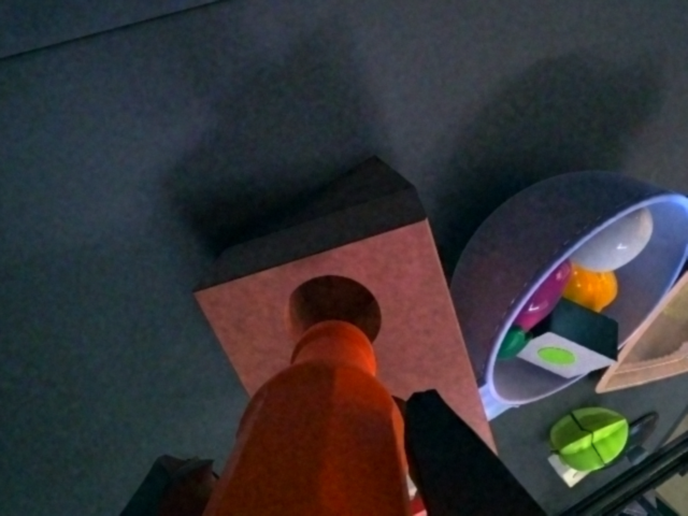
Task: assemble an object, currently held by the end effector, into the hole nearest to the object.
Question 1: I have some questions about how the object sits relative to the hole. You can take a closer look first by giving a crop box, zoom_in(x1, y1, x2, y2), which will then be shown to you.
zoom_in(160, 166, 510, 516)
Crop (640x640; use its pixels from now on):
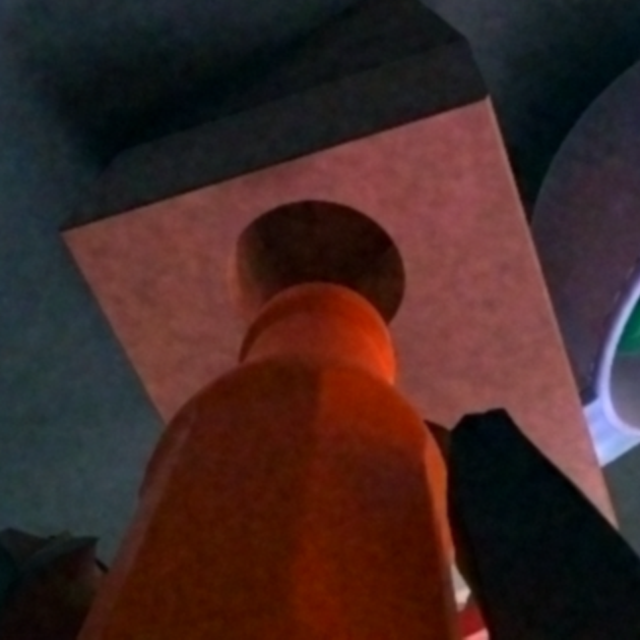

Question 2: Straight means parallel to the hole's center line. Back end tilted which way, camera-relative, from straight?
Toward the camera.

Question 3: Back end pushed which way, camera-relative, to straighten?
Away from the camera.

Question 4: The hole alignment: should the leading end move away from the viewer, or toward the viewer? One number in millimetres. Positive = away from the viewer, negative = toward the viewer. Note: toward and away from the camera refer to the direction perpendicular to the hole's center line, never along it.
-0.5

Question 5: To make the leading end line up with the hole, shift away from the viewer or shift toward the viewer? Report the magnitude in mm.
toward, 0.5 mm

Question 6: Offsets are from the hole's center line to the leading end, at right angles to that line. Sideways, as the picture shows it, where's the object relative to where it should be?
Too far right

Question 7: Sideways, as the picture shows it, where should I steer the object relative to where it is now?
Further left
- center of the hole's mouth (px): (315, 280)
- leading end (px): (319, 348)
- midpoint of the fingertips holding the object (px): (271, 482)
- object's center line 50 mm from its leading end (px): (282, 603)
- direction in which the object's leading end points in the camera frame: [0.04, -0.18, 0.98]
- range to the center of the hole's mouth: 12.9 cm

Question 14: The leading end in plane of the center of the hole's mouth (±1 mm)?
no
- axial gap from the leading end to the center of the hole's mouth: 16.9 mm
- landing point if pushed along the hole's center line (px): (326, 284)
